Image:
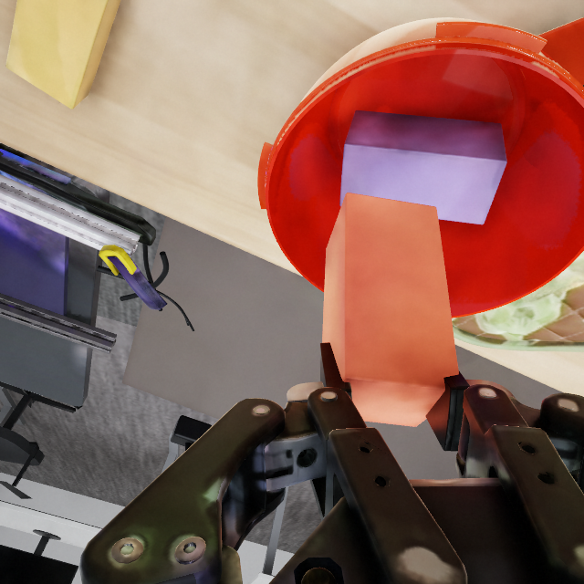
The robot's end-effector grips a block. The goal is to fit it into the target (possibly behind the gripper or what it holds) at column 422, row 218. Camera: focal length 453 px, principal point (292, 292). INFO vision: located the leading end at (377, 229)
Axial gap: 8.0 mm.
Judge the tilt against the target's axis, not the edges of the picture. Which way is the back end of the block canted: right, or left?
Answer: It's canted right.
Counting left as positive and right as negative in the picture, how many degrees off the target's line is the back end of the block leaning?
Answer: -6°
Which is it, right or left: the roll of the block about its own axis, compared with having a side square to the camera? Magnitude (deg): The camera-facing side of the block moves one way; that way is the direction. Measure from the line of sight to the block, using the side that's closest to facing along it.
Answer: 19° right
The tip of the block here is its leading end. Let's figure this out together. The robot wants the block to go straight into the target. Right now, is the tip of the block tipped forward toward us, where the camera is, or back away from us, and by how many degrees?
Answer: Forward toward us, 8 degrees.
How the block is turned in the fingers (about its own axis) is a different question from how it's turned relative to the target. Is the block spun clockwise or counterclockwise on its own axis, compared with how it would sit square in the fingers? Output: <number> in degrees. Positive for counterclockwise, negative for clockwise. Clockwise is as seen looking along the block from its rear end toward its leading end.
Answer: -9
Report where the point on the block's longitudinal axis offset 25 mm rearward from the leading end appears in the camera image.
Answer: (380, 277)
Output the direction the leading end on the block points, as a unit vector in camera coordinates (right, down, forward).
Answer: [0.07, -0.83, 0.55]
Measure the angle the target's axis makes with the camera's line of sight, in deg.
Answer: 39
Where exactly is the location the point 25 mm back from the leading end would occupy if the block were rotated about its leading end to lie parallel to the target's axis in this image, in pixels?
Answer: (373, 271)
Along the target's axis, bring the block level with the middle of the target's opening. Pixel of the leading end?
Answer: (378, 217)
